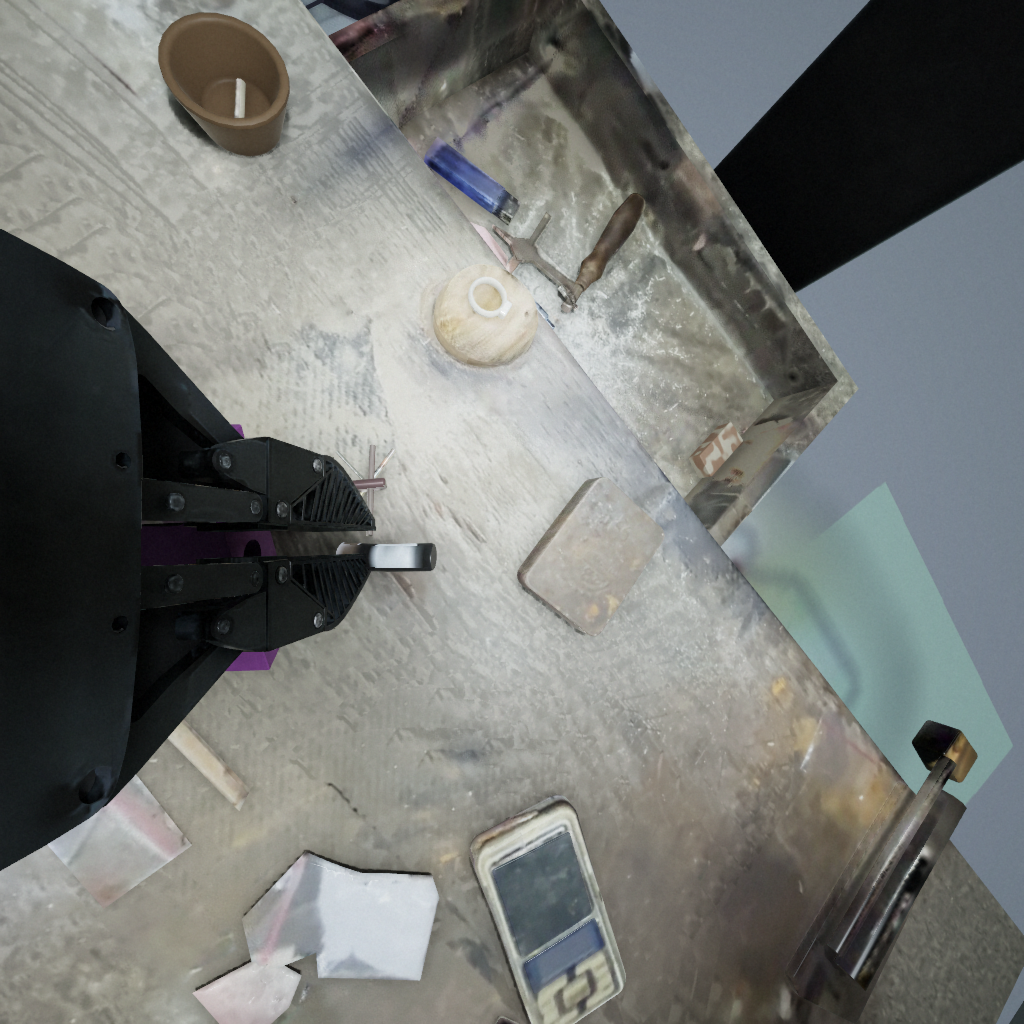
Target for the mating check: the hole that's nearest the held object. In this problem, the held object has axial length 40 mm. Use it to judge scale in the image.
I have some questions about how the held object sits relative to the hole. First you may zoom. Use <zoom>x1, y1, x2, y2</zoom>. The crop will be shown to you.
<zoom>160, 370, 470, 680</zoom>
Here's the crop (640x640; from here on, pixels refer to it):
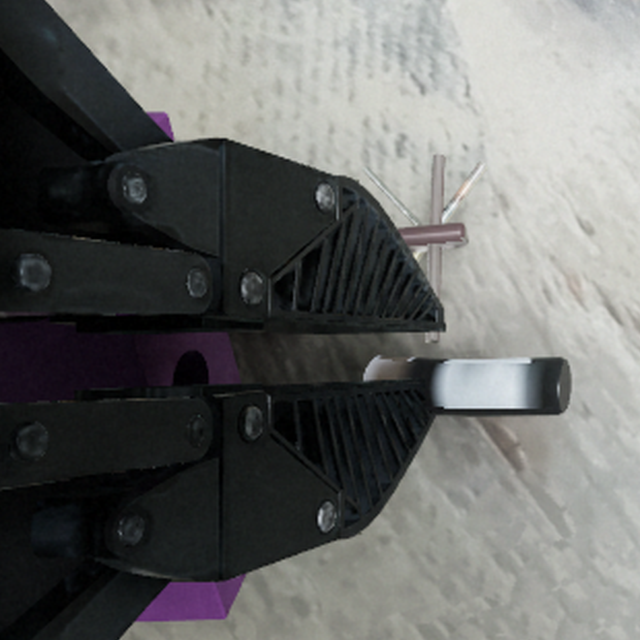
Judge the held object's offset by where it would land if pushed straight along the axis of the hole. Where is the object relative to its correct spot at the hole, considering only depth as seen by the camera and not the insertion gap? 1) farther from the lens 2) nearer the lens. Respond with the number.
1
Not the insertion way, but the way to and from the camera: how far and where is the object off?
6 mm too far from the camera
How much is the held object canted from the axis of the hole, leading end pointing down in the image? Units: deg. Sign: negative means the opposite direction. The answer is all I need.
-1.0
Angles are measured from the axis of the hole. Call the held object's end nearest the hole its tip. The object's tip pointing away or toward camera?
away
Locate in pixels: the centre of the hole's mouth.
(191, 384)
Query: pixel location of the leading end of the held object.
(374, 383)
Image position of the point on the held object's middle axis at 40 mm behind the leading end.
(565, 385)
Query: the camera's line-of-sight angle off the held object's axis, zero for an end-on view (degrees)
59.8°
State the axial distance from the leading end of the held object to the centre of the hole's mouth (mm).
32 mm
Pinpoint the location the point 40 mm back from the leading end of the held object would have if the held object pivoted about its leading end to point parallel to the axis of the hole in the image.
(576, 381)
